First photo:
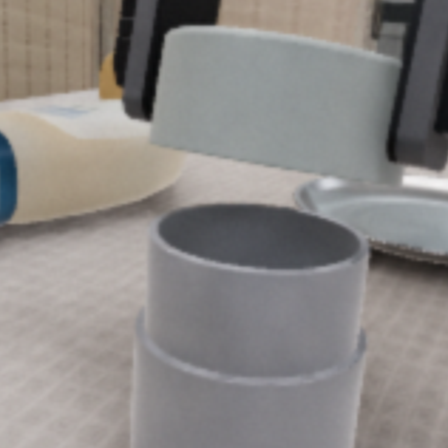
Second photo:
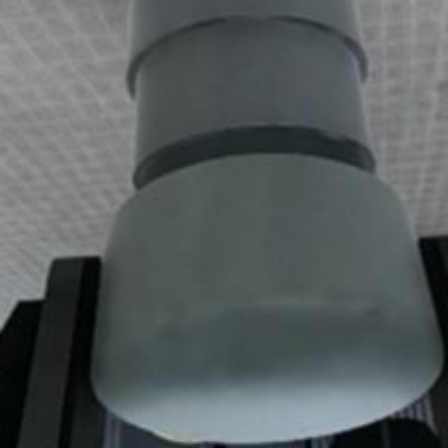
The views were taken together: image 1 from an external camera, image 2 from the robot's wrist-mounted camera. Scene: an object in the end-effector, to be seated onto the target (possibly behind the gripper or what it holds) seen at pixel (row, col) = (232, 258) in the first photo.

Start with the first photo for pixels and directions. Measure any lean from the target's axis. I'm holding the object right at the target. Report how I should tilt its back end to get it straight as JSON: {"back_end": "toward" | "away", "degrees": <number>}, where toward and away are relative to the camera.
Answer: {"back_end": "toward", "degrees": 11}

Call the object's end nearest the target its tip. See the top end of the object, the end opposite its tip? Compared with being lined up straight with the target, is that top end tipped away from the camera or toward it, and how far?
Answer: Away from the camera, 11 degrees.

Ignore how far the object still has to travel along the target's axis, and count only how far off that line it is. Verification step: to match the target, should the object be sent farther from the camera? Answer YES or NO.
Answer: NO

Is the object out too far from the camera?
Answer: Yes

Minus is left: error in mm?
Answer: 1.9 mm

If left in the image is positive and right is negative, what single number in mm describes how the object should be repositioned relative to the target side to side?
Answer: +1.9 mm

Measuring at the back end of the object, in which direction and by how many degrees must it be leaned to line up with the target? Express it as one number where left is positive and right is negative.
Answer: +5°

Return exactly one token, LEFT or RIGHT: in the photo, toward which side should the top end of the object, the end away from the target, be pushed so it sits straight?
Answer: LEFT
